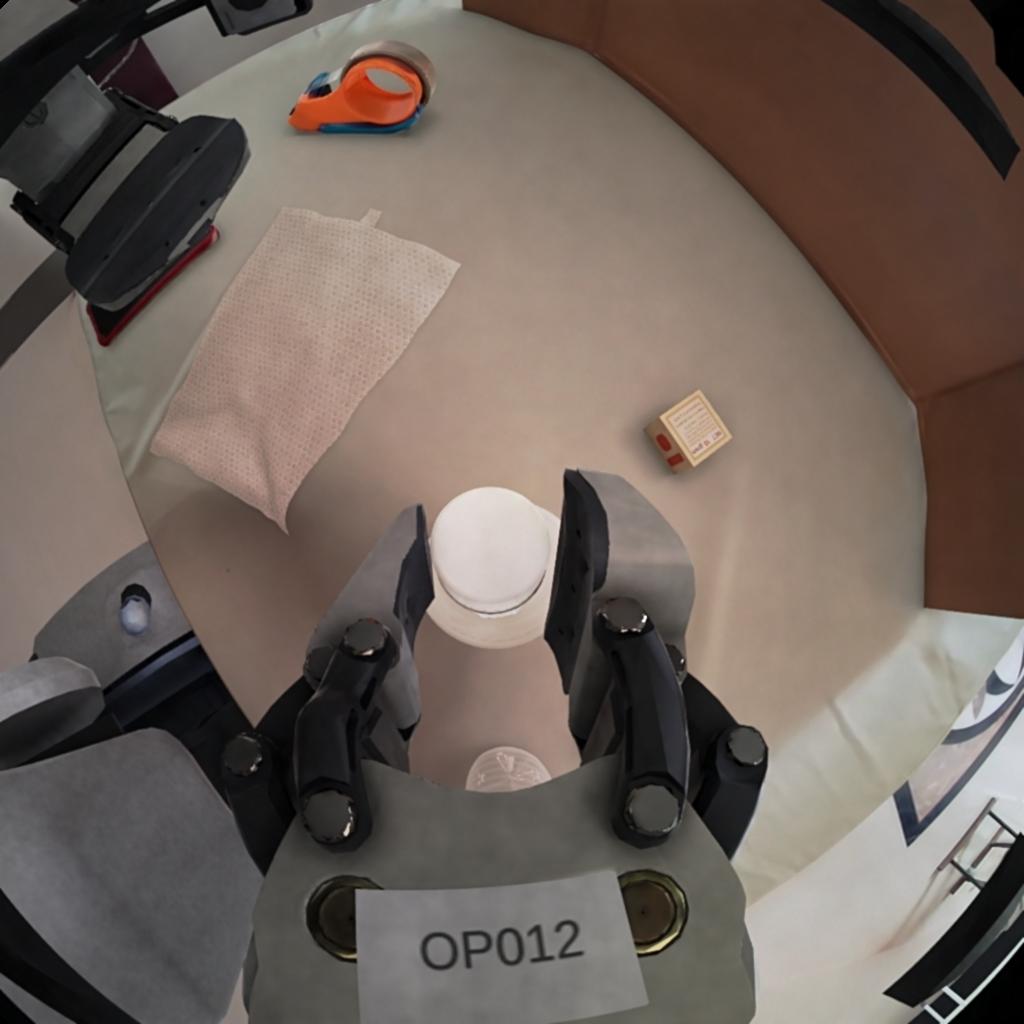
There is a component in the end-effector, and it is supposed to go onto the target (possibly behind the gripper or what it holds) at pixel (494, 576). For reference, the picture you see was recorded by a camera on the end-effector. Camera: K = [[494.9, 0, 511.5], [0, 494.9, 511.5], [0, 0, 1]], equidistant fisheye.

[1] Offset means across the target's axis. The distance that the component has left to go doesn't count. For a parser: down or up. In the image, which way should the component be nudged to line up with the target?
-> down
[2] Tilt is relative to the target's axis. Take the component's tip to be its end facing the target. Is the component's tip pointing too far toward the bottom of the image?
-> Yes
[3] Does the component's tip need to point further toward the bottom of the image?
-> No
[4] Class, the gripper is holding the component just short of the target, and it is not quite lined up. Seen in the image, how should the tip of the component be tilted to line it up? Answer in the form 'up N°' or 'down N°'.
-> up 13°
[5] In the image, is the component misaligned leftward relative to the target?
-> Yes
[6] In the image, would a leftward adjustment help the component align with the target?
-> No
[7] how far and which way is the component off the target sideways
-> 1.0 mm left
